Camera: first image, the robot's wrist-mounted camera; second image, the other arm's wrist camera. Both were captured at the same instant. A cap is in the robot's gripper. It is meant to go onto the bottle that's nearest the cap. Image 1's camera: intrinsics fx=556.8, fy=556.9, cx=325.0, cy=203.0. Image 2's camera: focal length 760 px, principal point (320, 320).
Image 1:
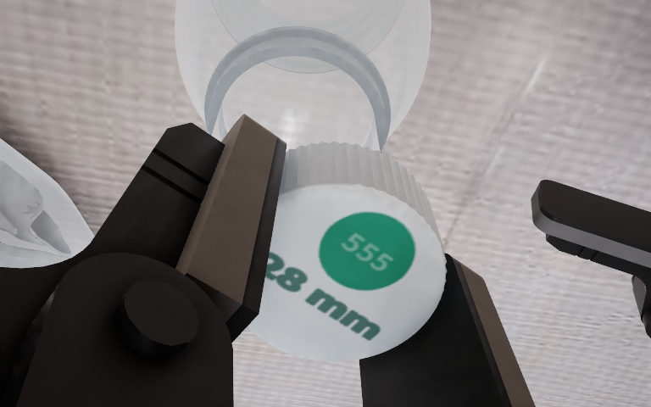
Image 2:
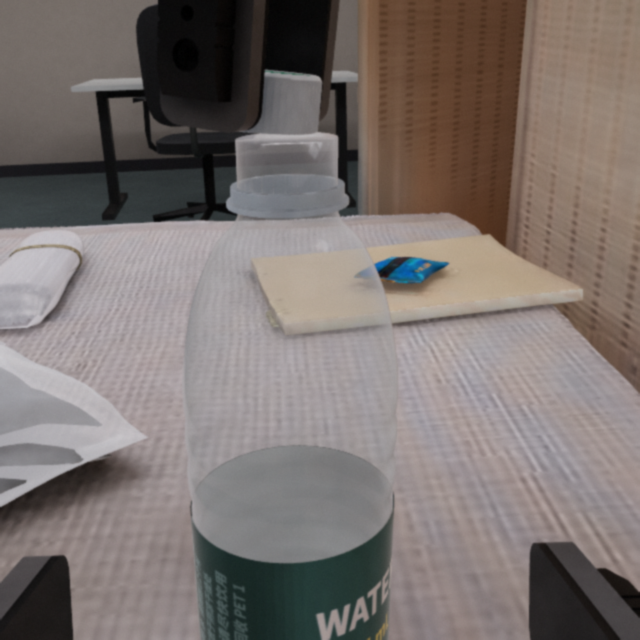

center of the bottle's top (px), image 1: (294, 169)
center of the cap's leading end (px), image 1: (331, 232)
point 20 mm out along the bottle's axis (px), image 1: (284, 262)
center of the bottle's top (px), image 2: (286, 137)
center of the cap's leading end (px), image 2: (254, 126)
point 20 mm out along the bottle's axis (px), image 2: (283, 54)
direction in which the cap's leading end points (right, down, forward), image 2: [-0.09, 0.94, 0.33]
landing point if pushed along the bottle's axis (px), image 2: (254, 142)
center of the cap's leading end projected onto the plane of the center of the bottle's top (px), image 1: (332, 216)

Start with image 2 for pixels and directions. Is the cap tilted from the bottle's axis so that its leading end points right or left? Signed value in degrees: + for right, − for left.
-7

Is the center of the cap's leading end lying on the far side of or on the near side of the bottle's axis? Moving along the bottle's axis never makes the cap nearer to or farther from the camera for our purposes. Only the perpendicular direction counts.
near side

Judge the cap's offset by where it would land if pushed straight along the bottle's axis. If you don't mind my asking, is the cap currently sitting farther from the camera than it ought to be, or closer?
closer
